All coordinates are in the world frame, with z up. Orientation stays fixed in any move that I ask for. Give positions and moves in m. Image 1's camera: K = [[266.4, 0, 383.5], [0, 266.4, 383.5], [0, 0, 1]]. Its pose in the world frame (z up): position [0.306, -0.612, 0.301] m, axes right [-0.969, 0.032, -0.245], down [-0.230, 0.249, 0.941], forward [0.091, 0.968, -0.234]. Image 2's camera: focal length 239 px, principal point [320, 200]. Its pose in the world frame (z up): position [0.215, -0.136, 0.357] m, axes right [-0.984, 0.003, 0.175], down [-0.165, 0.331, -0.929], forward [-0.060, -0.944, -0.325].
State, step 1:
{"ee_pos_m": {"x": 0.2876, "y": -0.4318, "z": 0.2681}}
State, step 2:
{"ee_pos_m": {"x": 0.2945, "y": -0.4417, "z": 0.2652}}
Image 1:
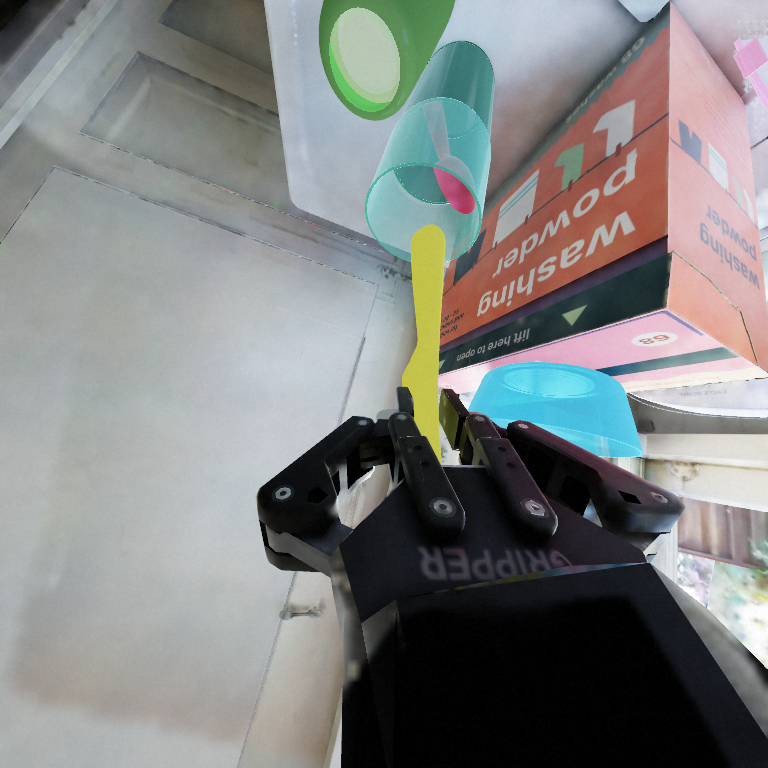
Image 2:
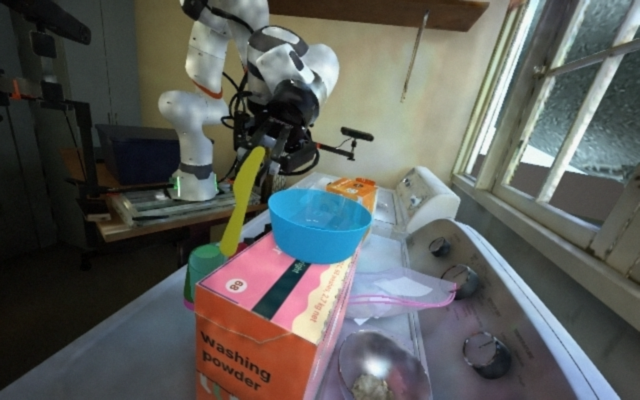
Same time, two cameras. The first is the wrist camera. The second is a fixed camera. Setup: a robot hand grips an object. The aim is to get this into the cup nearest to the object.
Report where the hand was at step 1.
{"x": 0.2876, "y": -0.4318, "z": 0.2681}
